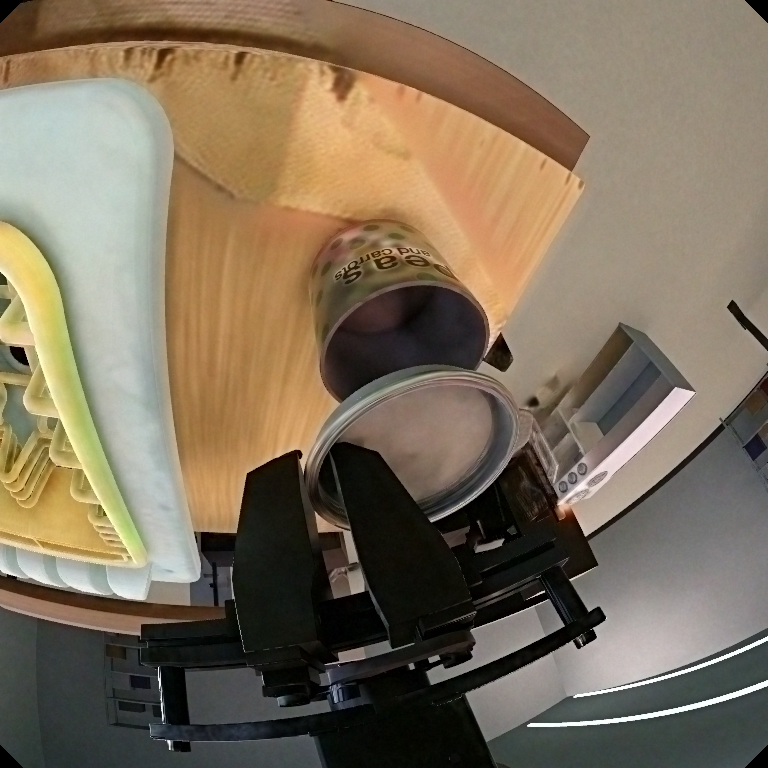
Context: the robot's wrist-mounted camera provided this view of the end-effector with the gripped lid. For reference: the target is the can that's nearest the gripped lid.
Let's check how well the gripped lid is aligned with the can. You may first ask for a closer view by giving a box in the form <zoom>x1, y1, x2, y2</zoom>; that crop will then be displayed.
<zoom>210, 230, 550, 570</zoom>
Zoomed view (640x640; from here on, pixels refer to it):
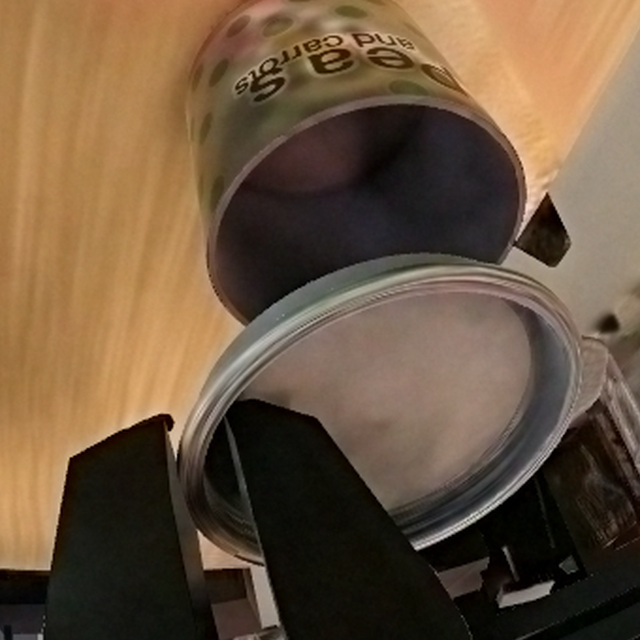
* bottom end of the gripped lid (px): (377, 409)
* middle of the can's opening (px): (374, 242)
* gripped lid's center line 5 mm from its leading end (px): (388, 432)
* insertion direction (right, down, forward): [-0.23, -0.71, 0.67]
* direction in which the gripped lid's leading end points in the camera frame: [-0.28, -0.57, 0.77]
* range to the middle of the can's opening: 12.8 cm
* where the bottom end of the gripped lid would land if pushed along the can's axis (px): (328, 263)
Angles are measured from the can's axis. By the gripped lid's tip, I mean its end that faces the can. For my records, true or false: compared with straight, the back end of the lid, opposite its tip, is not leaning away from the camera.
True
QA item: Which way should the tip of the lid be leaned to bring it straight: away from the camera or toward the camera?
The tip should be leaned 8° toward the camera.
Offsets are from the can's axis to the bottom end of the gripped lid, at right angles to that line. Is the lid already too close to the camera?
No
